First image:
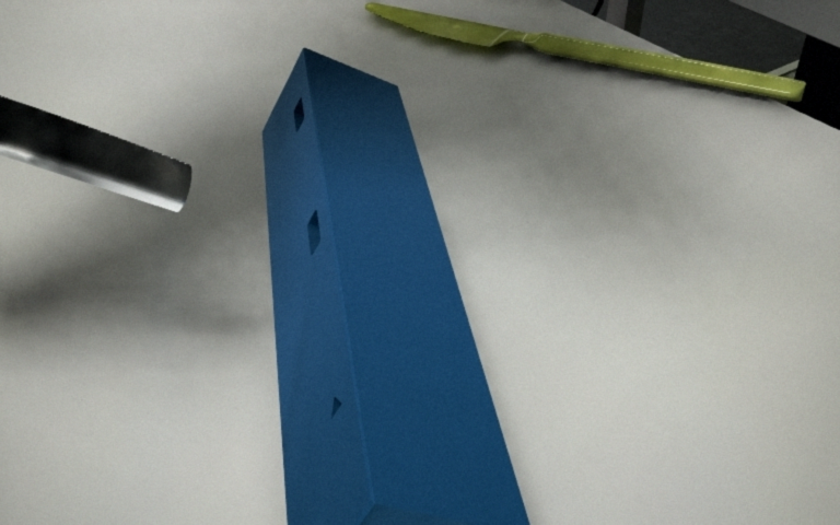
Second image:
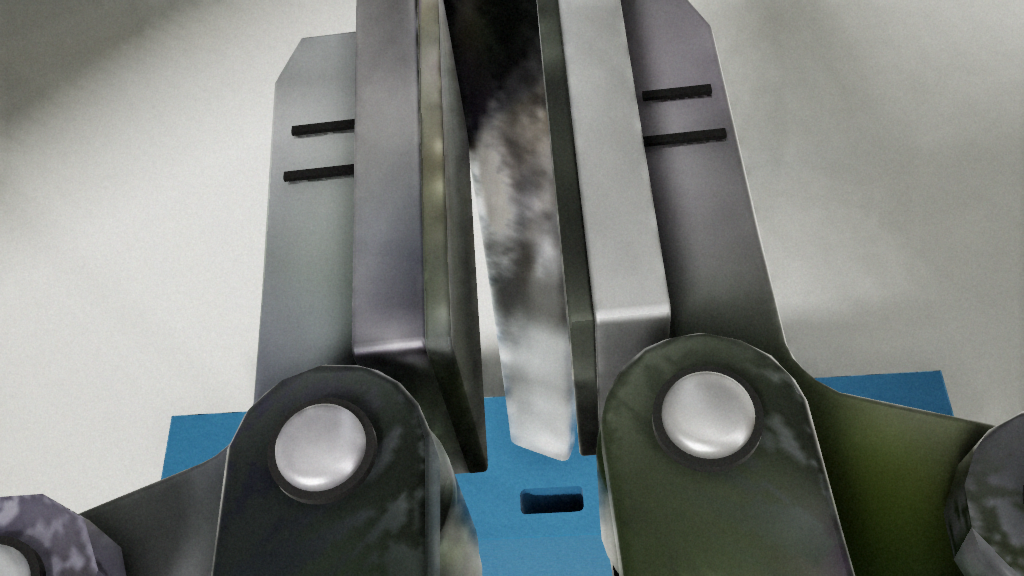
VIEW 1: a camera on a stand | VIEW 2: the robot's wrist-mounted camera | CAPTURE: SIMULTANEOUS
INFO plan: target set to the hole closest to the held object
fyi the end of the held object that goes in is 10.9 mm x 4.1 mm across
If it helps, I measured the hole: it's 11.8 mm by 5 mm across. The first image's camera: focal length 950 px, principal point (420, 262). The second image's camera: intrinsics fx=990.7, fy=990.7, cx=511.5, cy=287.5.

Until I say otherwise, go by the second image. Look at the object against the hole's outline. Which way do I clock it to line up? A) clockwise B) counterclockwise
B

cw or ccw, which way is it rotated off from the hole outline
cw
